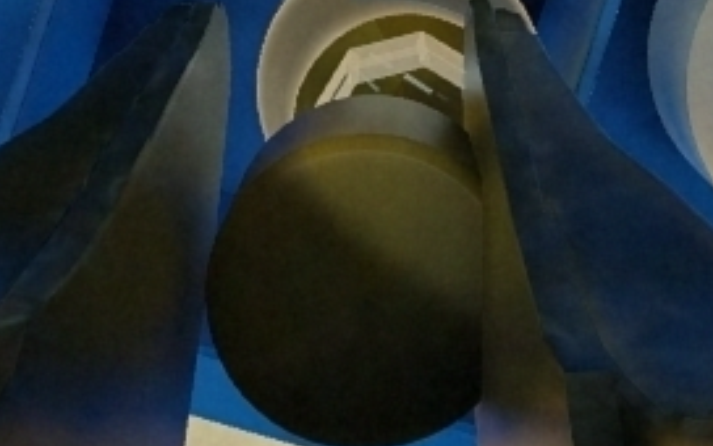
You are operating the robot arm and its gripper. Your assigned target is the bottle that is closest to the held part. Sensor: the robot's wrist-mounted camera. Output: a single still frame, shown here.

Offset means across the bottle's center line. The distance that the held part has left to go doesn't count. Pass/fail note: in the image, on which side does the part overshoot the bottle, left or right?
Left
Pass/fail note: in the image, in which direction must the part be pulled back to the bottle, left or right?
Right
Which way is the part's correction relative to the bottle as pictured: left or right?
Right
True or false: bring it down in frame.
False
